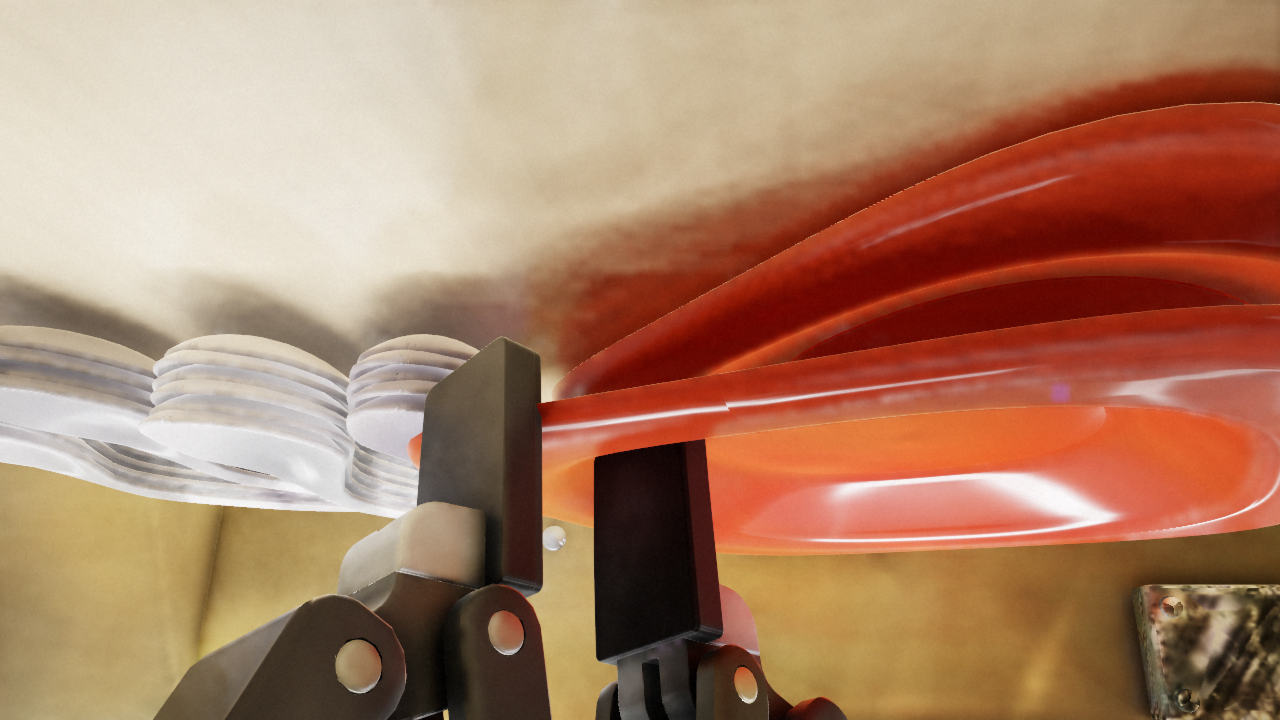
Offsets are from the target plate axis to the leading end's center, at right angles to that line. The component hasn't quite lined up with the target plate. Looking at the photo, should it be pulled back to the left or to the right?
It should be pulled back to the right.
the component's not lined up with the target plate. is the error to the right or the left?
to the left
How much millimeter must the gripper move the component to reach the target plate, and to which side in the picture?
24.6 mm to the right
